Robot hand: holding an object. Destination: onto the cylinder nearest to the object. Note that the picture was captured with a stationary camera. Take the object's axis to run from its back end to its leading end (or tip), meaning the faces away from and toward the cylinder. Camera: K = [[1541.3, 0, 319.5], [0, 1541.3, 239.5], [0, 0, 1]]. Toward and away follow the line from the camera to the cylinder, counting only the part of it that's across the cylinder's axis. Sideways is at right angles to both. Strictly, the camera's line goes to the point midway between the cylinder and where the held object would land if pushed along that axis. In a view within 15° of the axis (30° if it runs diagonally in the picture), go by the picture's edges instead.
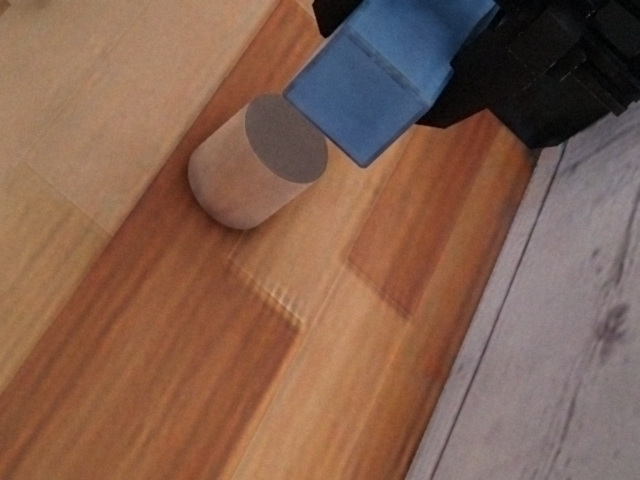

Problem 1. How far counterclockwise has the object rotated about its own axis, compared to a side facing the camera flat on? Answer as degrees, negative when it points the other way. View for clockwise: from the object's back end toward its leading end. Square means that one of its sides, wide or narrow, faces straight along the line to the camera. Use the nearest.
4.7
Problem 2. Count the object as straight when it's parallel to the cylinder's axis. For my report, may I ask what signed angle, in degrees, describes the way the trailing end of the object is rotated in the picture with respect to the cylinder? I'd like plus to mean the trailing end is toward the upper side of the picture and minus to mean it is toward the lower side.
+4.6°
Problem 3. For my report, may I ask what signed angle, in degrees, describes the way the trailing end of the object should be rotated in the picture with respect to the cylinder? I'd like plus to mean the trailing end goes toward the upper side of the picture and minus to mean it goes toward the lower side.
-4.6°
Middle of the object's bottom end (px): (365, 75)
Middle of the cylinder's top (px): (287, 137)
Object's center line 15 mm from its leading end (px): (398, 41)
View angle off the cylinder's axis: 47.8°
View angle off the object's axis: 53.5°
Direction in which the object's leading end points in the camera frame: [-0.55, 0.50, 0.67]
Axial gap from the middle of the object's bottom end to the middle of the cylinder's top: 3.47 cm
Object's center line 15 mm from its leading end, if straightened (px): (401, 45)
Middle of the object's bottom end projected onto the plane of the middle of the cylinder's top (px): (287, 138)
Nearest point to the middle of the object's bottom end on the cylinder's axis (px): (364, 74)
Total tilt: 5.0°
